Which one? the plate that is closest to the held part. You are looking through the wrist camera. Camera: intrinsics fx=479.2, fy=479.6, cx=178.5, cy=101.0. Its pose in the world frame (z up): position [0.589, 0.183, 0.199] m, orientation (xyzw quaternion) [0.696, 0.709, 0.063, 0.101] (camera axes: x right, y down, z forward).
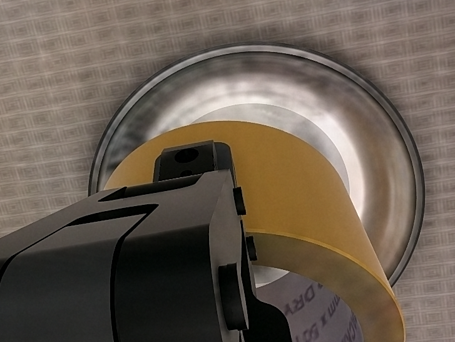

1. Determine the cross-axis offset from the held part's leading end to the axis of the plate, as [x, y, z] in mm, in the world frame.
[-1.5, 12.9, 0.0]

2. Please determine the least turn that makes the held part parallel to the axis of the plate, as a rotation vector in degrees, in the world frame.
[2, -15, 0]

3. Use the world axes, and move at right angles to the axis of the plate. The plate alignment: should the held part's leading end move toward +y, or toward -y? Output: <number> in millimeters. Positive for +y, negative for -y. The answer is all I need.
+12.9

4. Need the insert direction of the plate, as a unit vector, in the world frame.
[0.00, 0.00, -1.00]

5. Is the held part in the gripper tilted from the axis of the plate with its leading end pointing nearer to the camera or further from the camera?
Nearer

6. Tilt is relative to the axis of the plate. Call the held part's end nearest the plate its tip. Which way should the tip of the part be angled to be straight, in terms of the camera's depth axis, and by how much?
Away from the camera, 15°

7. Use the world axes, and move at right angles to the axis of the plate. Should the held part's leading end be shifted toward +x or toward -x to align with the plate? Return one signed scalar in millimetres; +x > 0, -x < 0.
-1.5

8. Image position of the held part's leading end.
(222, 226)

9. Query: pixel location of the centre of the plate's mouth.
(253, 209)

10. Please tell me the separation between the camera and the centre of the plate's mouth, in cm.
20.7 cm

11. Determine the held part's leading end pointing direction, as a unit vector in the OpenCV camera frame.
[0.03, -0.47, 0.88]

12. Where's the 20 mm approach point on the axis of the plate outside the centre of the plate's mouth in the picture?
(258, 233)

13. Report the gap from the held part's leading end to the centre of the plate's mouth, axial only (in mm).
13.1 mm

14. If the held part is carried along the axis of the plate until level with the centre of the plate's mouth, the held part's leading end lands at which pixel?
(221, 211)
